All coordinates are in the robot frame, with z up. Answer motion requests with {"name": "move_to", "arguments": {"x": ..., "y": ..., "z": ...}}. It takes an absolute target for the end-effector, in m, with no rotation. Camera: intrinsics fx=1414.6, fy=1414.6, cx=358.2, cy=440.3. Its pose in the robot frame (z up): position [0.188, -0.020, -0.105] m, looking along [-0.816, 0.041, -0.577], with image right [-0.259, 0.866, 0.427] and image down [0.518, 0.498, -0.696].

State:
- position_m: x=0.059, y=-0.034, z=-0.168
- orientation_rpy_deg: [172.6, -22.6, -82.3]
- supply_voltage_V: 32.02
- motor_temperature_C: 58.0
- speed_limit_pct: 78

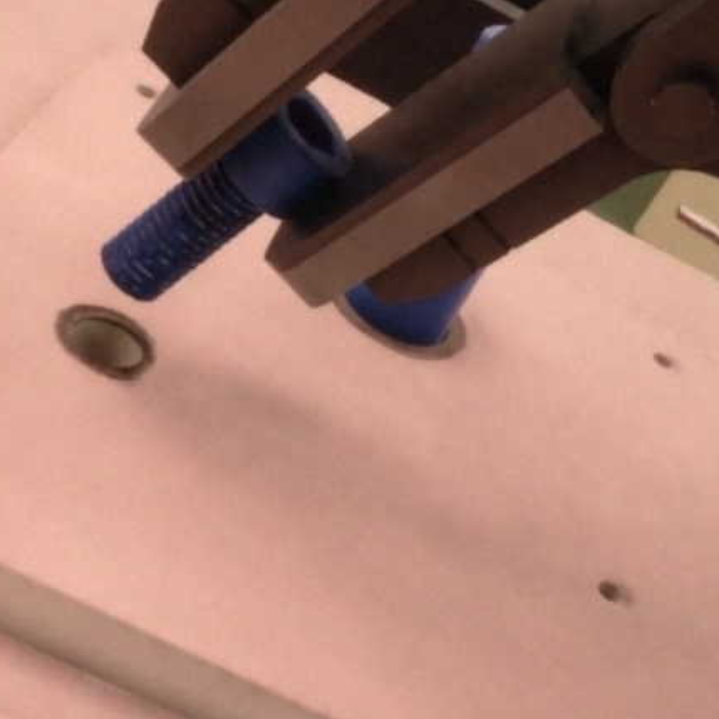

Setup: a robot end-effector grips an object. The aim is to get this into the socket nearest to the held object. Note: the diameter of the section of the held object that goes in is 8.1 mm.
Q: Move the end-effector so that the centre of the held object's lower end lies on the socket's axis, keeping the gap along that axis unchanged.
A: {"name": "move_to", "arguments": {"x": 0.056, "y": -0.034, "z": -0.168}}
